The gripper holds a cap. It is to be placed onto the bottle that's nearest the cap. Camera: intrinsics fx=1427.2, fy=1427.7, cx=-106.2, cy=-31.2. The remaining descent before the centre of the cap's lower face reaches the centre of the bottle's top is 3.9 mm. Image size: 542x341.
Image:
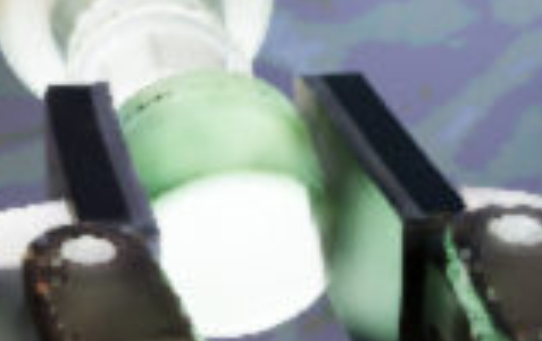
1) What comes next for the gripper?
Swing the cap's rear end 15° toward the viewer, pivoting on its leading end. Shift the cap 3 mm to the left. Then slide it straight on.
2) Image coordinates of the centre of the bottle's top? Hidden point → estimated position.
[172, 145]
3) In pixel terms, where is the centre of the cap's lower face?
[199, 153]
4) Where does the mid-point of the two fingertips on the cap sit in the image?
[200, 154]
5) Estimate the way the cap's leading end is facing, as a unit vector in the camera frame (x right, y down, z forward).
[0.00, -0.50, 0.87]
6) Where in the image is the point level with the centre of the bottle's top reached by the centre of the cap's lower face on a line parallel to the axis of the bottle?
[195, 141]
